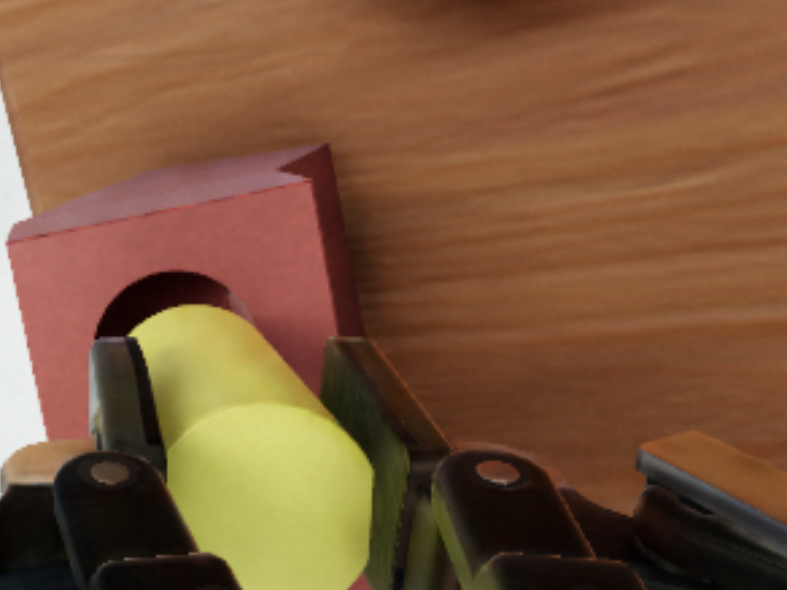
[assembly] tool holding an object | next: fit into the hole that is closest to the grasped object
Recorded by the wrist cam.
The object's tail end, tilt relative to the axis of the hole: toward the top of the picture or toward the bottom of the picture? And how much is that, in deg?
3 degrees down
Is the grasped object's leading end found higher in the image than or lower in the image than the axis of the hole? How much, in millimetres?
2.7 mm lower
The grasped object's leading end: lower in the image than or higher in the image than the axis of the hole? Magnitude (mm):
2.7 mm lower
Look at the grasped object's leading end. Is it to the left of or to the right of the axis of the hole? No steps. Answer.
right
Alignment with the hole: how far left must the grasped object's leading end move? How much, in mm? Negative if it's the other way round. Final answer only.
1.5
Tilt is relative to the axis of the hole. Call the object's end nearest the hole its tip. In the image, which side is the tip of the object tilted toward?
Left
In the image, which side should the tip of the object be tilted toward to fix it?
Right
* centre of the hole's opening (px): [175, 351]
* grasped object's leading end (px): [193, 386]
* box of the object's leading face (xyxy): [109, 304, 278, 466]
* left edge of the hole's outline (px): [93, 349]
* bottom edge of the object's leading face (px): [190, 466]
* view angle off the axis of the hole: 13 degrees
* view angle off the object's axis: 18 degrees
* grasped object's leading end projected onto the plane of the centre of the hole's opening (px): [182, 365]
